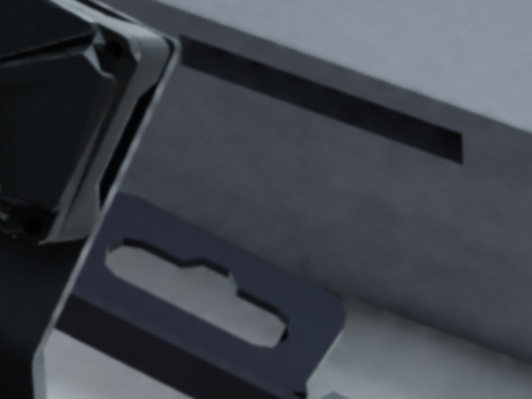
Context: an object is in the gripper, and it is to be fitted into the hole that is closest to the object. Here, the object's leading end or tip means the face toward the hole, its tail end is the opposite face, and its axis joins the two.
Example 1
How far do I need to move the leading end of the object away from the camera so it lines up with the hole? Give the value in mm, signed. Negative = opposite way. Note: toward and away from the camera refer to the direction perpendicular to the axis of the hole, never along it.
-3

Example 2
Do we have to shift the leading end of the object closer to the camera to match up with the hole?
Yes

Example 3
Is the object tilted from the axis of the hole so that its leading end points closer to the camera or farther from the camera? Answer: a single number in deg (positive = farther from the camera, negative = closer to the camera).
6

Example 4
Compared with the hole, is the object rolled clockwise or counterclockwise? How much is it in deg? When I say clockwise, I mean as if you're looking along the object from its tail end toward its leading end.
Clockwise, 10 deg

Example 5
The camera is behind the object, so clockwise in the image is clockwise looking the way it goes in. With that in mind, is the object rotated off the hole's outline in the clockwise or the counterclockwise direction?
It's rotated off in the clockwise direction.

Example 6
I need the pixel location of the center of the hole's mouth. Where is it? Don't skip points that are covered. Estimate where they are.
[319, 98]

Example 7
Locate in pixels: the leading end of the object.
[231, 247]

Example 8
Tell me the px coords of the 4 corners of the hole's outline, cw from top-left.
[178, 33], [462, 133], [462, 165], [181, 65]

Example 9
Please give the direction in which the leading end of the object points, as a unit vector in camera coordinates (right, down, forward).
[0.45, -0.63, 0.63]

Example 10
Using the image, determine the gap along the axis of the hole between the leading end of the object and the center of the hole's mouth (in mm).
28 mm

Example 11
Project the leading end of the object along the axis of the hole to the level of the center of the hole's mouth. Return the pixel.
[318, 111]

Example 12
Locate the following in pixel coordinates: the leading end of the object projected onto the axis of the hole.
[232, 234]
